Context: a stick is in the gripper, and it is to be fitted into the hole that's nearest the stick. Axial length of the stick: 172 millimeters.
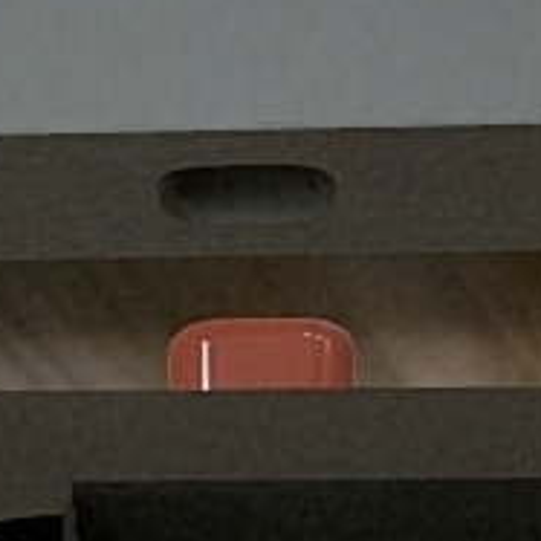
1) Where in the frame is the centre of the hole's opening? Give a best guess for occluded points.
(247,195)
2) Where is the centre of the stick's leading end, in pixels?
(262,327)
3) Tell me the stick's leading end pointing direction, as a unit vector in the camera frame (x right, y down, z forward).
[-0.01, -0.96, 0.26]
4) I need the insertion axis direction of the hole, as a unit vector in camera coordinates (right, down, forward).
[-0.01, -0.97, 0.26]
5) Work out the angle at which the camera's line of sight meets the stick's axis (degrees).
68°
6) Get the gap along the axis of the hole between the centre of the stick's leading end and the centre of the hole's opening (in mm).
21.8 mm
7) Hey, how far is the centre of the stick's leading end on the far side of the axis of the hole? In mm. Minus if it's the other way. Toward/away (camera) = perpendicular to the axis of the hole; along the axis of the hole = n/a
-11.2
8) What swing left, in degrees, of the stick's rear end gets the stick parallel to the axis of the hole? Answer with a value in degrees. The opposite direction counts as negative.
0
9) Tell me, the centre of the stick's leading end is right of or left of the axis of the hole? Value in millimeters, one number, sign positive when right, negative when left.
+1.7
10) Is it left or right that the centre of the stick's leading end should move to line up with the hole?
Left
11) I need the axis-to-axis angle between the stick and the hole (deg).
0°
